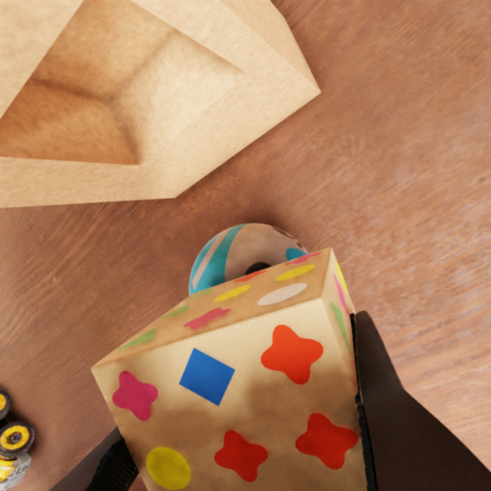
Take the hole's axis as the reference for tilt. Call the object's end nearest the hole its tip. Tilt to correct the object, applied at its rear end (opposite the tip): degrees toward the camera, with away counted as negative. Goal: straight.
7°
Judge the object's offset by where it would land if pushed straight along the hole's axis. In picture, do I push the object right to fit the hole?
No
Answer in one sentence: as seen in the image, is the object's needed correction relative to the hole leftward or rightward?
Its needed correction is leftward.
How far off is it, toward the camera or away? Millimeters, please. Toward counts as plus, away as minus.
+3 mm
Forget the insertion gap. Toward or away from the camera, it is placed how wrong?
Too much toward the camera
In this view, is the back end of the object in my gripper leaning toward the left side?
Yes
